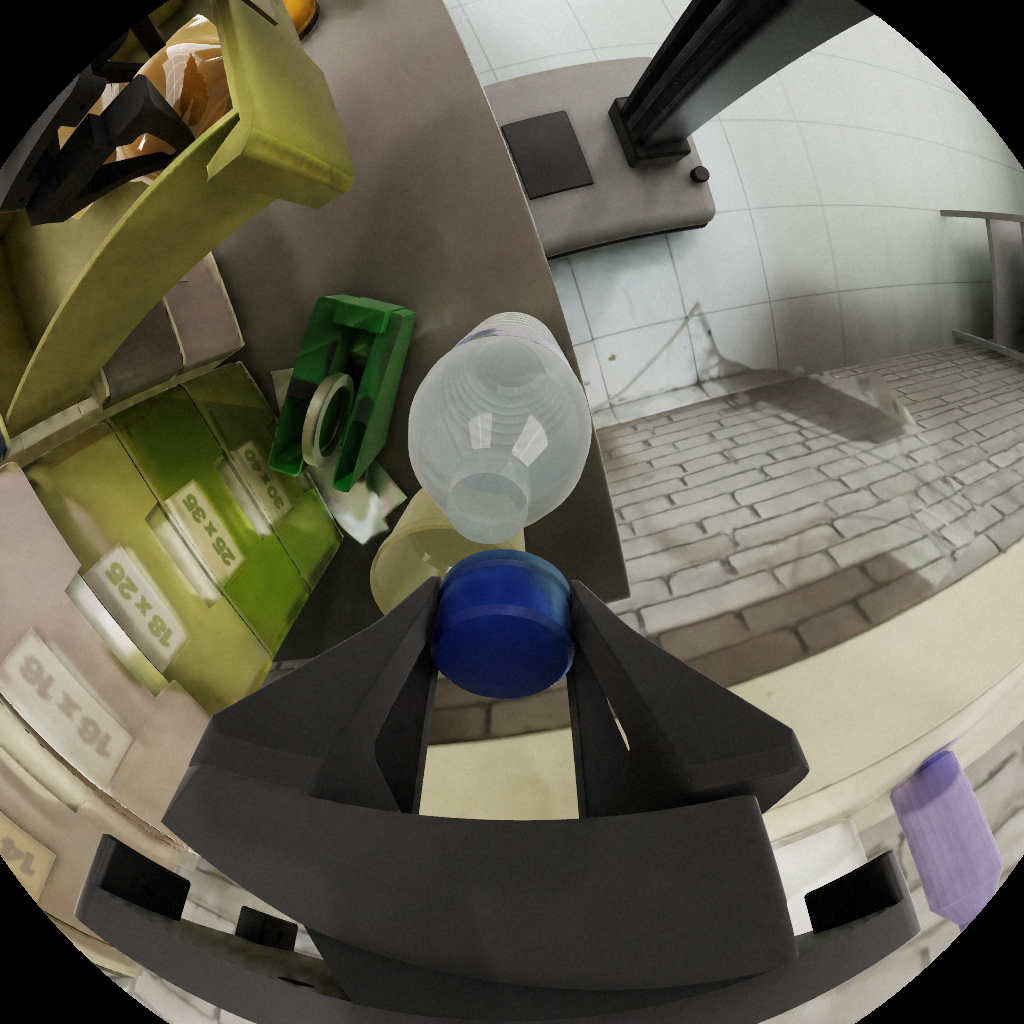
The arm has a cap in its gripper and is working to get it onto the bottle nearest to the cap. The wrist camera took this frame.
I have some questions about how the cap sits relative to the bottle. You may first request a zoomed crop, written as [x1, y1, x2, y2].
[360, 370, 640, 650]
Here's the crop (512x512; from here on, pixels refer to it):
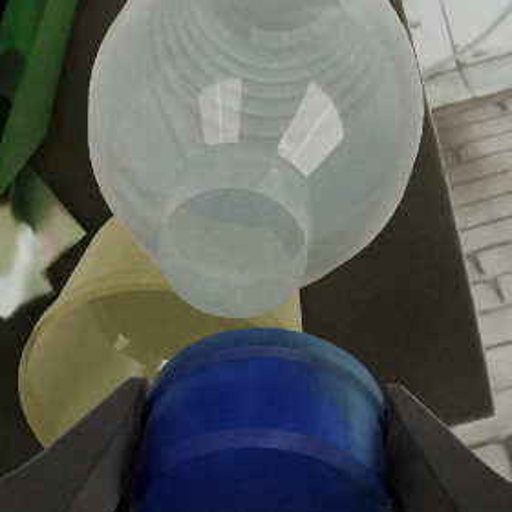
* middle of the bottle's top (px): (232, 256)
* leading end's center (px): (265, 427)
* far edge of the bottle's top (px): (227, 318)
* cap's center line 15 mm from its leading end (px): (260, 503)
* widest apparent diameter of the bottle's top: 151 px
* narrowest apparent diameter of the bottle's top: 129 px
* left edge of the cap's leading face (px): (143, 414)
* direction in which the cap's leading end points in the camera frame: [0.02, -0.50, 0.87]
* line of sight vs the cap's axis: 42 deg
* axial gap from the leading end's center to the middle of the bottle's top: 32.5 mm
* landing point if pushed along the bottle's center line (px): (272, 303)
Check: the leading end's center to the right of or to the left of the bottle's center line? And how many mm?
right, 7.8 mm
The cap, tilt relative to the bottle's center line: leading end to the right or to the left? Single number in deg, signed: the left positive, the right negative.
0
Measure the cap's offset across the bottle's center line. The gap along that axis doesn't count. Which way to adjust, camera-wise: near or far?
Near.
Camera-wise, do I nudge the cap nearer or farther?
nearer
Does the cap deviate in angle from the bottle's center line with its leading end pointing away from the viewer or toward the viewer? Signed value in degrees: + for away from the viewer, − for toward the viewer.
0
